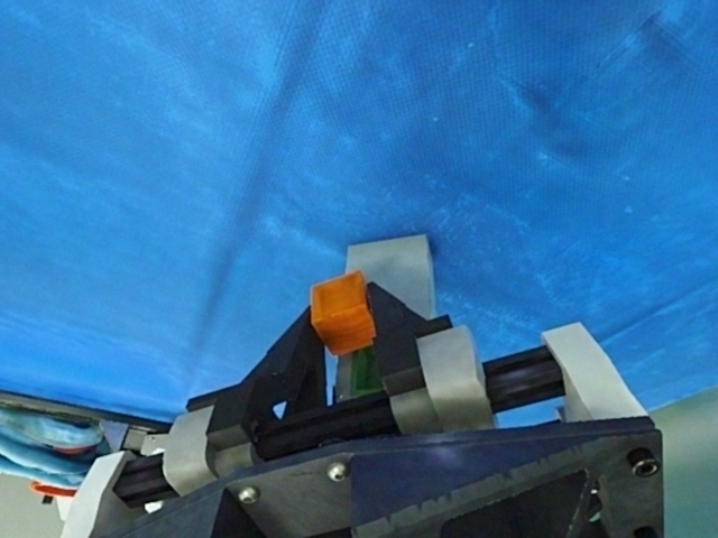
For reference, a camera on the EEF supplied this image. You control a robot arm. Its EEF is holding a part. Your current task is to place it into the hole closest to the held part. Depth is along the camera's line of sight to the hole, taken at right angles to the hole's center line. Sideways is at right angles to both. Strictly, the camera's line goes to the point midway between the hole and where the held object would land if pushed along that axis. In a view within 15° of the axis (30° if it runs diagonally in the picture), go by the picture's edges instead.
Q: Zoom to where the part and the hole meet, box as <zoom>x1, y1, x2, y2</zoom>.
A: <zoom>280, 250, 450, 420</zoom>
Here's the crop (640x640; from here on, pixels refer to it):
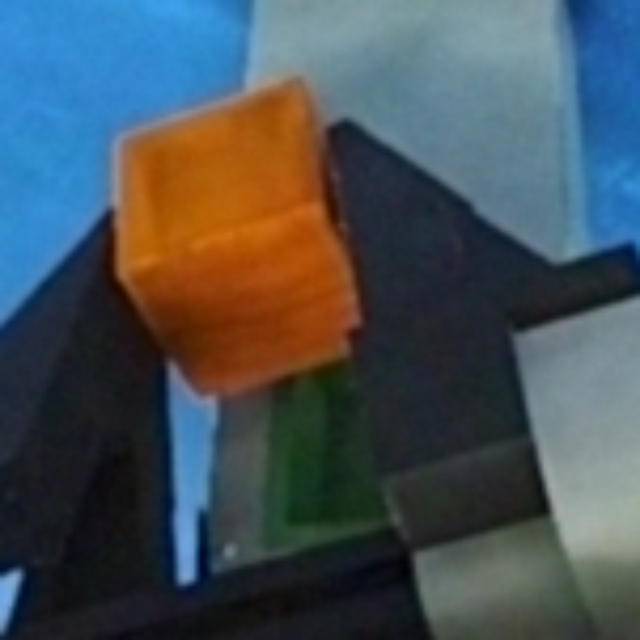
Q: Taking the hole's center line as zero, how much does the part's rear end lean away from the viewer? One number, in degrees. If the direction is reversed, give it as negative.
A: 10
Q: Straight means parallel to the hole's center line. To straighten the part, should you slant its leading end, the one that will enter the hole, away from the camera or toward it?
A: away
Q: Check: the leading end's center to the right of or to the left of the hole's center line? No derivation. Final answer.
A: Left
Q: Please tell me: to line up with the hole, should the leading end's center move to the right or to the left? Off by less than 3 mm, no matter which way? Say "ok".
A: Right
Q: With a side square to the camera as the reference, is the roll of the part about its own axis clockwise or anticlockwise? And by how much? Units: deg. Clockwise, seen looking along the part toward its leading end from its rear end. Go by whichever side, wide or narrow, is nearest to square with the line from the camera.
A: 14° clockwise
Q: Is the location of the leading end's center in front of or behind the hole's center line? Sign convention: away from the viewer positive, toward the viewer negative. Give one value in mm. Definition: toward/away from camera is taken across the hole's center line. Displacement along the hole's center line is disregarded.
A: 16.3
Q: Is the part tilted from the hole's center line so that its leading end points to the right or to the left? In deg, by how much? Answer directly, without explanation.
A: 0°
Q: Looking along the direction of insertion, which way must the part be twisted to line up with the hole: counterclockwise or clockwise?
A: clockwise
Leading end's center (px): (283, 303)
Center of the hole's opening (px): (392, 422)
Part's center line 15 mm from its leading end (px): (242, 223)
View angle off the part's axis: 47°
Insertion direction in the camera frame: [0.27, 0.63, 0.72]
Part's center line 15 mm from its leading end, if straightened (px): (249, 237)
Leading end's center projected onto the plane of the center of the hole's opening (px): (306, 345)
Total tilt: 10°
